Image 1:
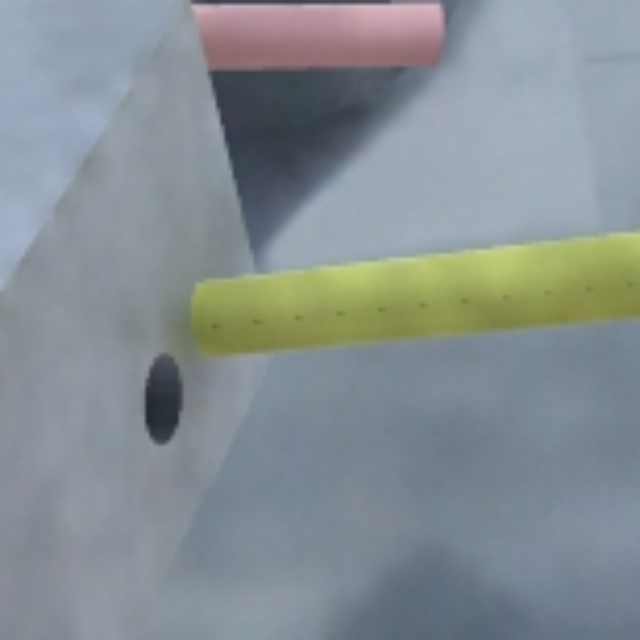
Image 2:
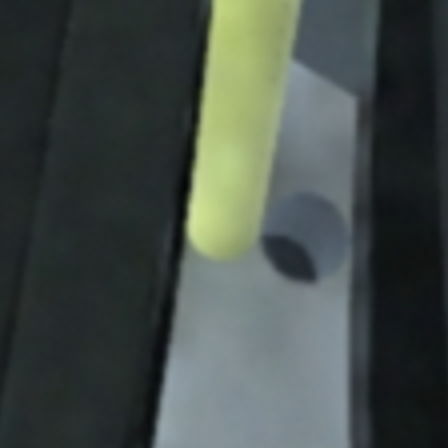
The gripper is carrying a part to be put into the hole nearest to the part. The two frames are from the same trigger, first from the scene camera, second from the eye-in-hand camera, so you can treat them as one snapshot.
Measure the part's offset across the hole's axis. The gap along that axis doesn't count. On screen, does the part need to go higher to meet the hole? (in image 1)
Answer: No

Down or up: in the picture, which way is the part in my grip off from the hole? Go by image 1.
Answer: up

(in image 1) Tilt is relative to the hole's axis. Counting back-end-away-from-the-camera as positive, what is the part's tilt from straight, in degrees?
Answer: 2 degrees

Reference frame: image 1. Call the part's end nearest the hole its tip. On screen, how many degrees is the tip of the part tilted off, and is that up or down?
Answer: 6°, down

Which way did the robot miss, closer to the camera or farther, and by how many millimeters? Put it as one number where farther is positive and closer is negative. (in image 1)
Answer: +3.0 mm

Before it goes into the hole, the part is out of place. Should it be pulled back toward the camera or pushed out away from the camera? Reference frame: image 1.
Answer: Pulled back

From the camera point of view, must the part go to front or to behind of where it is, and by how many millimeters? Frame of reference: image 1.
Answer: To front, 3.0 mm
